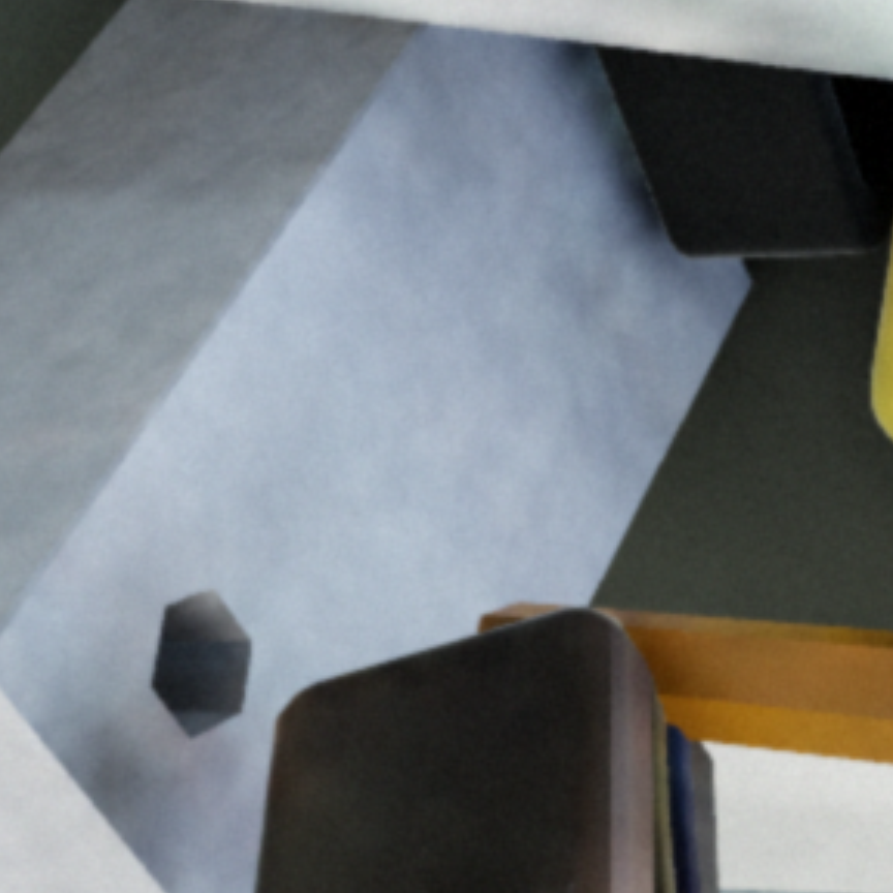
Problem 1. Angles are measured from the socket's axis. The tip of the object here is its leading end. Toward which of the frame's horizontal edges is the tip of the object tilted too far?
Toward the top edge
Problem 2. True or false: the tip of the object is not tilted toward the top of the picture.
False
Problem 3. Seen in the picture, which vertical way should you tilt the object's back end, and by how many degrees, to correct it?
Up, 5°
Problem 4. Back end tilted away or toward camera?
toward
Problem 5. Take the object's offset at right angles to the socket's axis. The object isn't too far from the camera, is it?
No, it isn't.
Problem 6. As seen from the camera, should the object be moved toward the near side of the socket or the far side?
far
